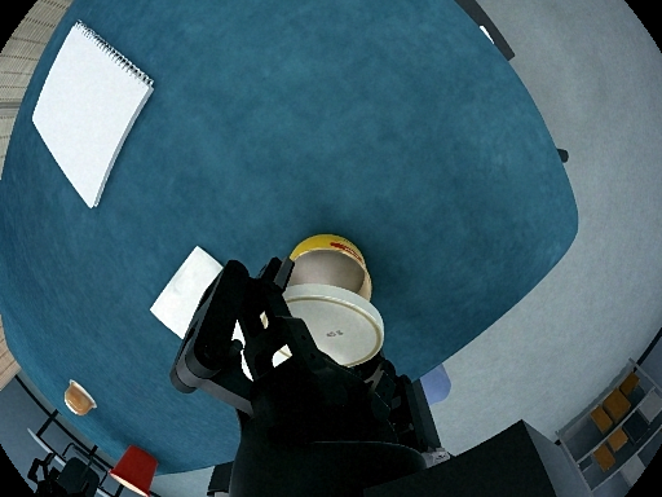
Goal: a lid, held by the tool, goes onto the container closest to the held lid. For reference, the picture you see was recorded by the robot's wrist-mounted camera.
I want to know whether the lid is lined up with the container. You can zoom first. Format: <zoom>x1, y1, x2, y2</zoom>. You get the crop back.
<zoom>210, 180, 430, 400</zoom>
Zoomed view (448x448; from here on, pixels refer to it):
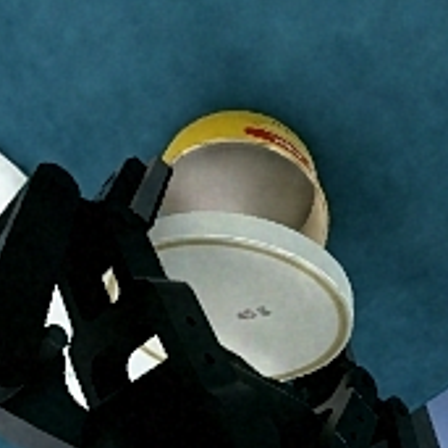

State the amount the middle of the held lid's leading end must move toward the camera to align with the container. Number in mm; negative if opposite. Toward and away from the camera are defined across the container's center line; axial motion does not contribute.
1.4

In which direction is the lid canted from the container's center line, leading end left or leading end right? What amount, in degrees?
right, 4 degrees

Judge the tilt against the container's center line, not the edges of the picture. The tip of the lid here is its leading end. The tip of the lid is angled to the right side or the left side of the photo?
It is angled to the right side.

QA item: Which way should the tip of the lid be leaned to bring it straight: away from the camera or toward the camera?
The tip should be leaned 17° away from the camera.

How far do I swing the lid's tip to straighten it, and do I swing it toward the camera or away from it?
17°, away from the camera
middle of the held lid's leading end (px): [228, 300]
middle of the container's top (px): [234, 227]
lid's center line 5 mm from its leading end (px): [226, 313]
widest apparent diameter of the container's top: 188 px
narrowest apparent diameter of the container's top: 166 px
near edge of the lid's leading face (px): [231, 212]
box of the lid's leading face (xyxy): [110, 211, 352, 363]
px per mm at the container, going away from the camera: 2.3
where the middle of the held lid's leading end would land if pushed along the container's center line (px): [233, 230]
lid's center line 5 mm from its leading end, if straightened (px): [227, 309]
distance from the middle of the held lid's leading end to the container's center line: 1.4 mm
